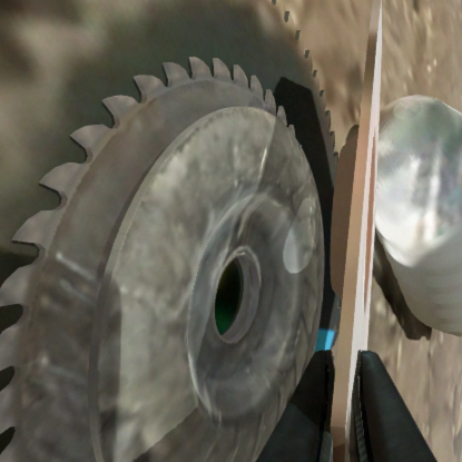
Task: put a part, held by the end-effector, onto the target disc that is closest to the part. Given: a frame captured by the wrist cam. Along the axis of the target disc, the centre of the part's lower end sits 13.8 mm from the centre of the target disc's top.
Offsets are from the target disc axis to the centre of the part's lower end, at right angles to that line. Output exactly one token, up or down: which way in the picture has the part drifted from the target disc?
up
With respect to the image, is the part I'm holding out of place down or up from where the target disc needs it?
up
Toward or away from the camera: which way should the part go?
Toward the camera
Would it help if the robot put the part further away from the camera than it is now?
No
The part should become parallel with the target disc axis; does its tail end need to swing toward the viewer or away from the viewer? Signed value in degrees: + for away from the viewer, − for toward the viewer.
-15
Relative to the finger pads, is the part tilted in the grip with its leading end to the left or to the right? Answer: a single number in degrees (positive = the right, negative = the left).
-83
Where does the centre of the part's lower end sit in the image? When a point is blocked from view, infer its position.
[339, 216]
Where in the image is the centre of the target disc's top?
[255, 287]
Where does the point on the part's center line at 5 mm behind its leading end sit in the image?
[357, 217]
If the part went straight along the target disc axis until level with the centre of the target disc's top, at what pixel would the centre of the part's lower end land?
[292, 215]
